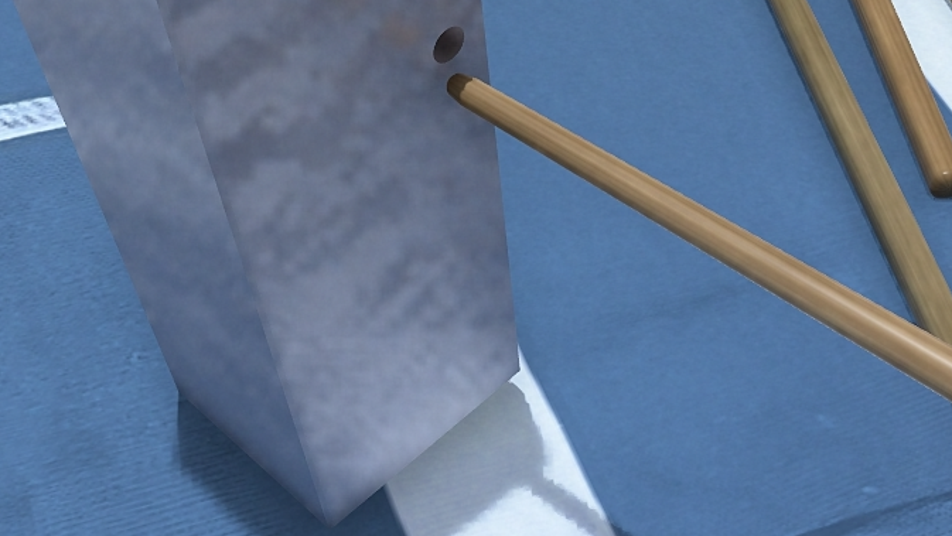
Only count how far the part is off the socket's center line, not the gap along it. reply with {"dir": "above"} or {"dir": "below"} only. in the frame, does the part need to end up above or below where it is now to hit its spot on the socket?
{"dir": "above"}
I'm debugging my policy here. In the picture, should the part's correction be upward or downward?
Upward
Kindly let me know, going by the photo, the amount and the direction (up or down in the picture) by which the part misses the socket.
Down, 3.5 mm
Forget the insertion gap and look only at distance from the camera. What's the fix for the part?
Move it toward the camera.
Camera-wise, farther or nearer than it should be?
Farther
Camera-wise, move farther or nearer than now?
Nearer
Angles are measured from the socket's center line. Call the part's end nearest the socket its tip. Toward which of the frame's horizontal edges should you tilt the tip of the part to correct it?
Toward the top edge
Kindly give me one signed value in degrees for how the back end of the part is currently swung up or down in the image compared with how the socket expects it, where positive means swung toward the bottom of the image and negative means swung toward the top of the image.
-5°
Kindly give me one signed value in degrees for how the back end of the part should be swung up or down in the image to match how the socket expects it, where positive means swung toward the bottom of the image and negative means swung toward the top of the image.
+5°
